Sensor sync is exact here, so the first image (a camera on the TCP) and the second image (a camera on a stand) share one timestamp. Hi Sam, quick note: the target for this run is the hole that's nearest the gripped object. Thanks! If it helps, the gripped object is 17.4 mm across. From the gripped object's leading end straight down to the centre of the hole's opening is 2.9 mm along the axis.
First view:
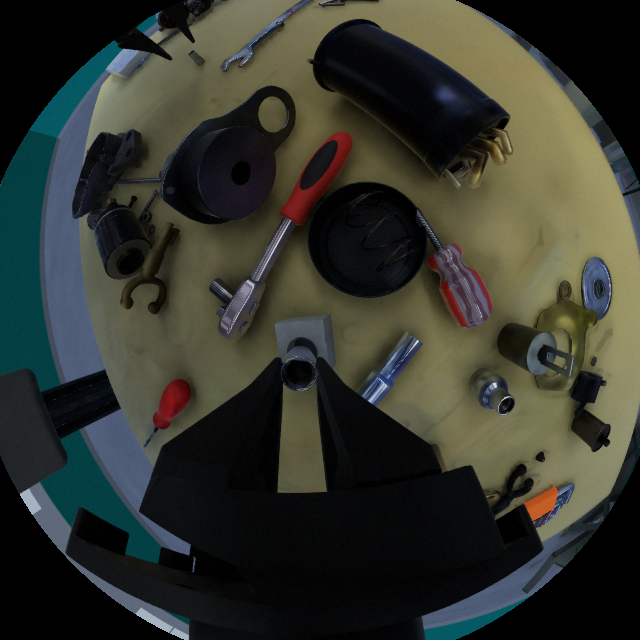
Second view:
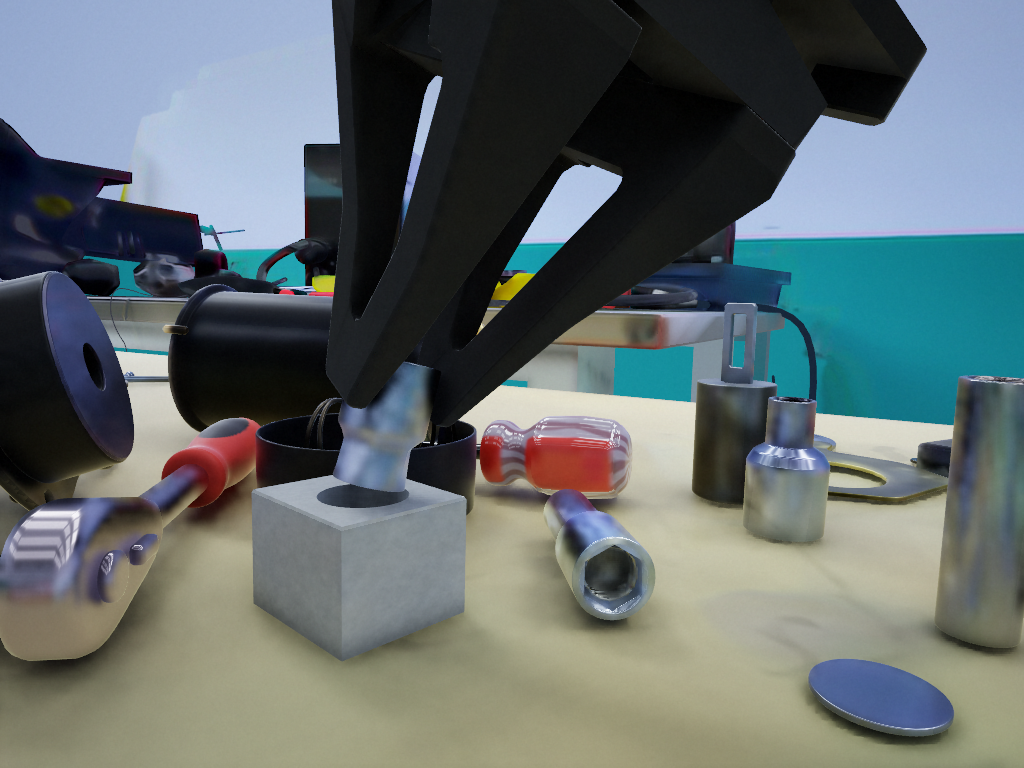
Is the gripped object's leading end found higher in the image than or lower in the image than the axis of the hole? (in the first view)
lower

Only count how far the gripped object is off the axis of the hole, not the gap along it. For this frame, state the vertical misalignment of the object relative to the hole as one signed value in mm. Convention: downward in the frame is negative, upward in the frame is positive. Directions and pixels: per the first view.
-2.2 mm

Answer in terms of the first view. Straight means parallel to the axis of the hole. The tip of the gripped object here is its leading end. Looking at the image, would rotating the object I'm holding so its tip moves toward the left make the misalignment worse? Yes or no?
Yes

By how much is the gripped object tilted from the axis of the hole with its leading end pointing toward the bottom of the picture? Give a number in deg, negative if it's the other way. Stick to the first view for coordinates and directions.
-1.0
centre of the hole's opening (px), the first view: [301, 352]
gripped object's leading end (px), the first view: [300, 357]
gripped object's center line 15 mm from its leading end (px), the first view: [299, 367]
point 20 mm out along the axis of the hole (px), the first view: [290, 363]
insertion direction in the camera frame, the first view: [0.21, -0.13, 0.97]
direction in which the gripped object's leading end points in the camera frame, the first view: [-0.05, -0.15, 0.99]
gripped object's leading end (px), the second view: [368, 483]
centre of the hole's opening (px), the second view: [363, 494]
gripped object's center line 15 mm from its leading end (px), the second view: [386, 409]
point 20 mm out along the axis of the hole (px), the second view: [363, 395]
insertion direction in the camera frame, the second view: [-0.03, 0.99, 0.12]
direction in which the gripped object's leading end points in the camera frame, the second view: [-0.23, 0.97, -0.04]
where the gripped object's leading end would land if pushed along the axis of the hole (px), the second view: [368, 497]
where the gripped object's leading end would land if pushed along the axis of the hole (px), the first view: [301, 356]

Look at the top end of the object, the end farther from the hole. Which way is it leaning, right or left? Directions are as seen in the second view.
Right

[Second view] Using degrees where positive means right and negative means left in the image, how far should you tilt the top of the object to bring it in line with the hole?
-13.5°
